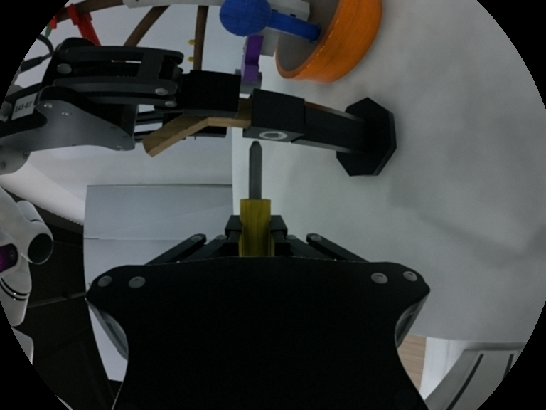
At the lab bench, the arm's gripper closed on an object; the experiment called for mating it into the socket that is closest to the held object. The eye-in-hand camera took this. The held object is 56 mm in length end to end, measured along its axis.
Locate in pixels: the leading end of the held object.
[255, 141]
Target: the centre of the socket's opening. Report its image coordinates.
[273, 135]
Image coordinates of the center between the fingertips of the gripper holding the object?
[256, 230]
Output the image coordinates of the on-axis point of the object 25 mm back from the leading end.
[255, 192]
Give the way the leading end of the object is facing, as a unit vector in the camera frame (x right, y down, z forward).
[0.01, -1.00, -0.08]
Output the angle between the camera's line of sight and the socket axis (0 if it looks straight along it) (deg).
73
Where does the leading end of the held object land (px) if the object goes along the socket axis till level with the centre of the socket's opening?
[256, 133]
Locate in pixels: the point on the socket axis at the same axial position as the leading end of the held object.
[273, 143]
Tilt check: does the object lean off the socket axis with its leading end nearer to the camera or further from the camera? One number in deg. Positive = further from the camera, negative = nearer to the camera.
-1
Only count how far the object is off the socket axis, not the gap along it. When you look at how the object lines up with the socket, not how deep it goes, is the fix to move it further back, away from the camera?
Yes
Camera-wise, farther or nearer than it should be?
Nearer
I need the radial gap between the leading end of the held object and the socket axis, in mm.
9.2
